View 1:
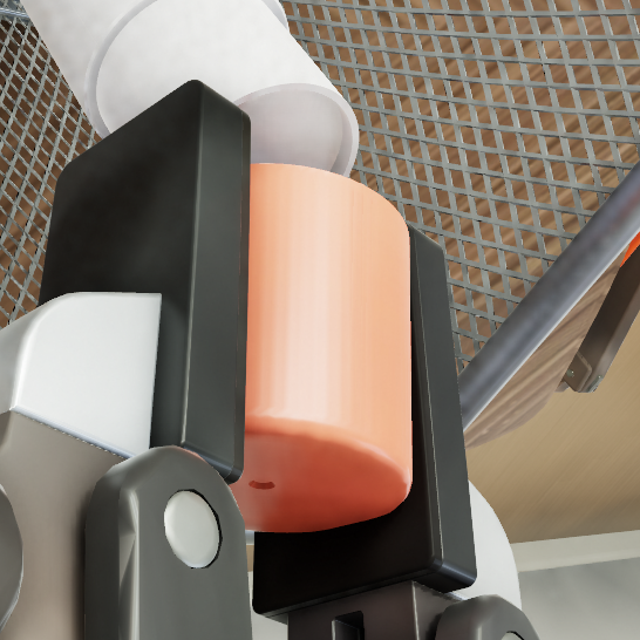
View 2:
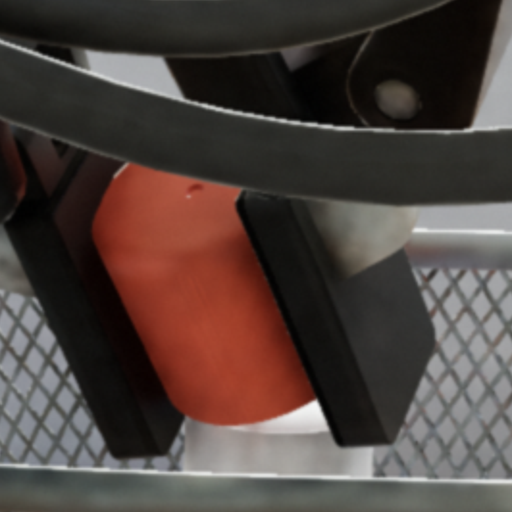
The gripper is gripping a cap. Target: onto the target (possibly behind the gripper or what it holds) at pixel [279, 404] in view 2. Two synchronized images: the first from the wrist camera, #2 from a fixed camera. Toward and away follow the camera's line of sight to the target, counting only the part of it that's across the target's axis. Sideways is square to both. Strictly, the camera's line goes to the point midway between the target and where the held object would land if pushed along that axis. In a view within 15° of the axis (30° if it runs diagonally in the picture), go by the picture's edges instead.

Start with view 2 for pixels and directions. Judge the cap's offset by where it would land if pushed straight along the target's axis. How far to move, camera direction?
2 mm away from the camera.

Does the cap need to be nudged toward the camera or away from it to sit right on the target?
Away from it

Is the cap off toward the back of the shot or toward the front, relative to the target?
Toward the front

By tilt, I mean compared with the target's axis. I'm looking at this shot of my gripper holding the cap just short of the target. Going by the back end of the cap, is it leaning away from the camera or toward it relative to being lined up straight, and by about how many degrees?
Toward the camera, 23°

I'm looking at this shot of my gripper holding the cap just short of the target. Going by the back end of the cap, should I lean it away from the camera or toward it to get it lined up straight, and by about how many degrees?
Away from the camera, 23°

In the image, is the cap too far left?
Yes

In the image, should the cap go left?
No

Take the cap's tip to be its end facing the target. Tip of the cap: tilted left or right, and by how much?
Right by 21°

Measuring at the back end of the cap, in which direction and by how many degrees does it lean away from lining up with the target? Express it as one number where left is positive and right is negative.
+21°

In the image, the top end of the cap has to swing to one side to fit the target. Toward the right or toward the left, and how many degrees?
Toward the right, 21°
